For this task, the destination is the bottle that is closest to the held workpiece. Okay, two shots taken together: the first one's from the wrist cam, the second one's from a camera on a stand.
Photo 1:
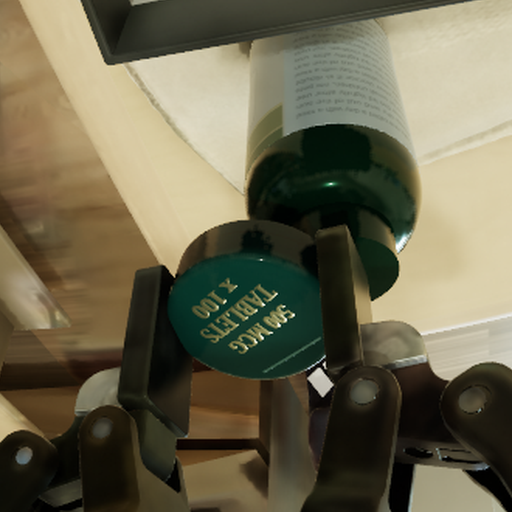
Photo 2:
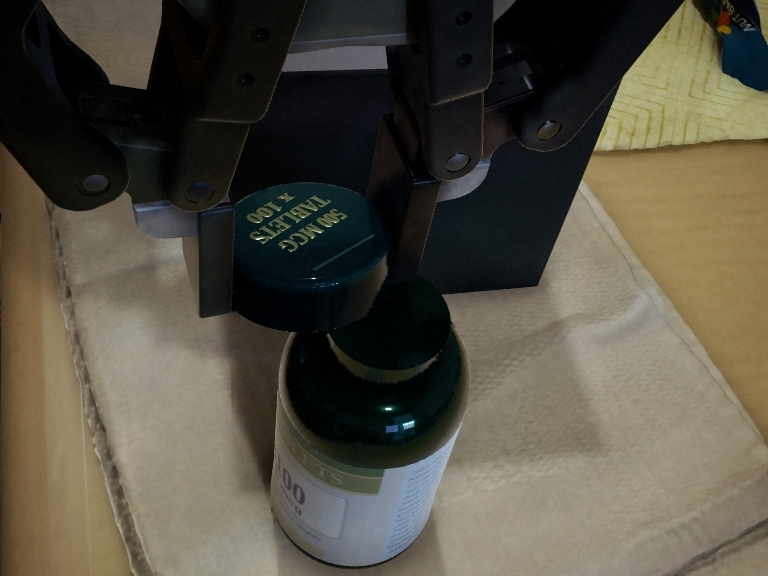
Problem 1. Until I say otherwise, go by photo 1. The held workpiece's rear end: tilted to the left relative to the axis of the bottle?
Yes
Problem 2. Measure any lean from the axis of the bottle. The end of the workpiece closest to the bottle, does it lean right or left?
It leans right.
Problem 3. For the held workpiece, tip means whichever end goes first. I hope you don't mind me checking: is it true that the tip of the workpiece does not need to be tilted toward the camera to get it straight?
No
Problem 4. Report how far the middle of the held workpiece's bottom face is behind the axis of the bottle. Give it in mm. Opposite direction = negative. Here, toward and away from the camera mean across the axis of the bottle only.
-5.5
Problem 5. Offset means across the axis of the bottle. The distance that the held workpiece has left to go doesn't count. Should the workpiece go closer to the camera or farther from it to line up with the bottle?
Farther
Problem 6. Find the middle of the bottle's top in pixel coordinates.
(340, 275)
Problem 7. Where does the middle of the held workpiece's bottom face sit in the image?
(259, 285)
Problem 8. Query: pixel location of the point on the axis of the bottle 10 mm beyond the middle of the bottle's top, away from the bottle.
(342, 306)
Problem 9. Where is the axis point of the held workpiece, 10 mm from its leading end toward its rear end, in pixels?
(254, 312)
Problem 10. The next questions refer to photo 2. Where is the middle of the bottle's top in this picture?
(388, 315)
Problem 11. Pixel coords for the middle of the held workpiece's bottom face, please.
(306, 276)
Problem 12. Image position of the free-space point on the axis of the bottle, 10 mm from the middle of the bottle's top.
(393, 290)
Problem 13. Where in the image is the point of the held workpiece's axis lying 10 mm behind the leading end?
(305, 242)
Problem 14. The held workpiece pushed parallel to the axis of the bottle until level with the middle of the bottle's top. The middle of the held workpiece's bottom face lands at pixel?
(304, 293)
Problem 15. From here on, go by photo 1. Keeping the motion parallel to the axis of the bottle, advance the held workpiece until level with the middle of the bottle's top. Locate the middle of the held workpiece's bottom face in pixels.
(259, 264)
